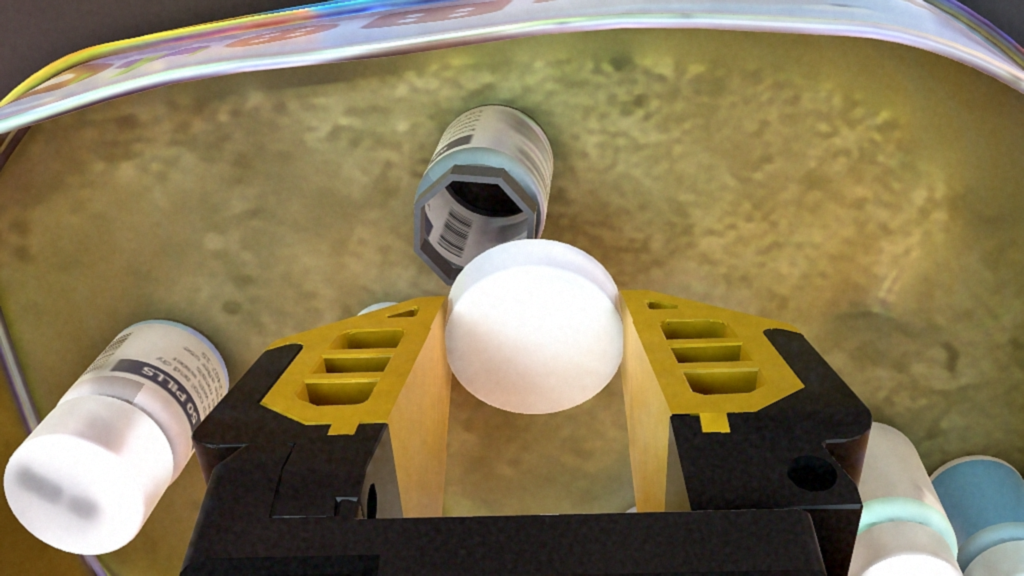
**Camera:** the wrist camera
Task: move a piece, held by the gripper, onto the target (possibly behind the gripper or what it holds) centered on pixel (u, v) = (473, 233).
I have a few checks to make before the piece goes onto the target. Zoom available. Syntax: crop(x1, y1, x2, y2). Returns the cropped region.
crop(360, 40, 810, 490)
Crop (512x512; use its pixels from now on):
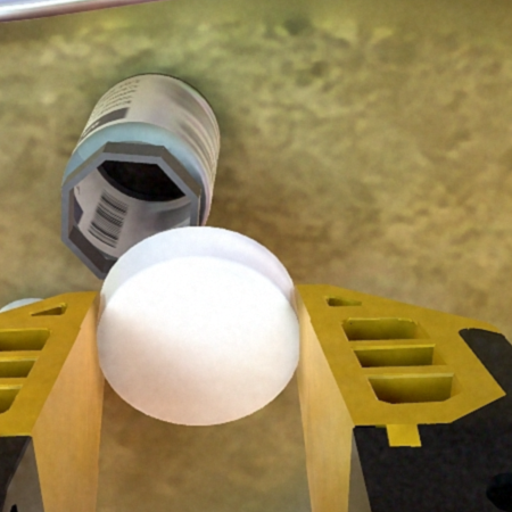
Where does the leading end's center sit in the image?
(198, 310)
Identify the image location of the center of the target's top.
(129, 219)
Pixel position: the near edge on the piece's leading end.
(220, 226)
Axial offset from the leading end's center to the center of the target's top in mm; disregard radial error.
30.0 mm
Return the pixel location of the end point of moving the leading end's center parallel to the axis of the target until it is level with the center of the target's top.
(208, 240)
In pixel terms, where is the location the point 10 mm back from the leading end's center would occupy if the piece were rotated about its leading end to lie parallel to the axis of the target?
(194, 337)
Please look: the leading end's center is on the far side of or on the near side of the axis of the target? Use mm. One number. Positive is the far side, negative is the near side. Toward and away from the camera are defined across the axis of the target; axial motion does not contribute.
+0.6
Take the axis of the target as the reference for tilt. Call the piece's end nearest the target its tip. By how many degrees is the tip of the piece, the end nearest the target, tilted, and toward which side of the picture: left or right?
6° to the left
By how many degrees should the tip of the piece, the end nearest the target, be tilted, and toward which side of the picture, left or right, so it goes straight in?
6° to the right
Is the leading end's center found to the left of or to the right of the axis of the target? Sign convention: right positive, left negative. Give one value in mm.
+15.4
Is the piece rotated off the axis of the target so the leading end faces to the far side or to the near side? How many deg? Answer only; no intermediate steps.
7° to the near side
